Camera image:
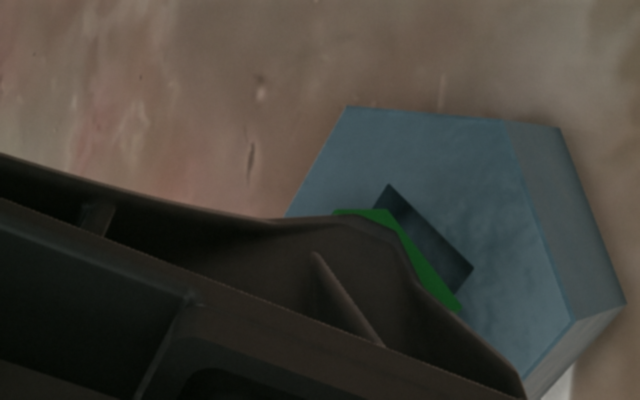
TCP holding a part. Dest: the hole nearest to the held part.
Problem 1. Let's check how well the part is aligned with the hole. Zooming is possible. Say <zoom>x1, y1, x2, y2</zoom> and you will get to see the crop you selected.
<zoom>210, 10, 600, 400</zoom>
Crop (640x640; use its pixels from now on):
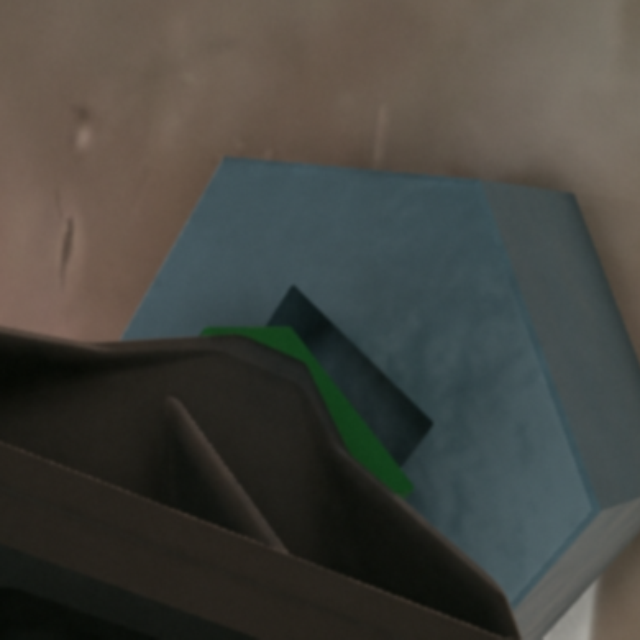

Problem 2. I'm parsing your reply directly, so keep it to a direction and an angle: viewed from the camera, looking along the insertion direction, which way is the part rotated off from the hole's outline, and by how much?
clockwise 6°

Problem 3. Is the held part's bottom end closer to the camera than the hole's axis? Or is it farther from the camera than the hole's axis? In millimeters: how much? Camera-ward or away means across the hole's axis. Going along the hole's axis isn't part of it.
closer, 0.7 mm

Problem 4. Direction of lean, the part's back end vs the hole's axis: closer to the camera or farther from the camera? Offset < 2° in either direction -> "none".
none

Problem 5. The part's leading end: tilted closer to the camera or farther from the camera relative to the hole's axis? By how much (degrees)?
closer, 1°
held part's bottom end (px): (289, 472)
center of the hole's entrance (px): (305, 428)
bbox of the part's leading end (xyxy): [183, 325, 416, 619]
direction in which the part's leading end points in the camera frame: [0.70, 0.00, 0.72]
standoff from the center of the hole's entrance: 6.9 mm
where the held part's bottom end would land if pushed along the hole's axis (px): (316, 467)
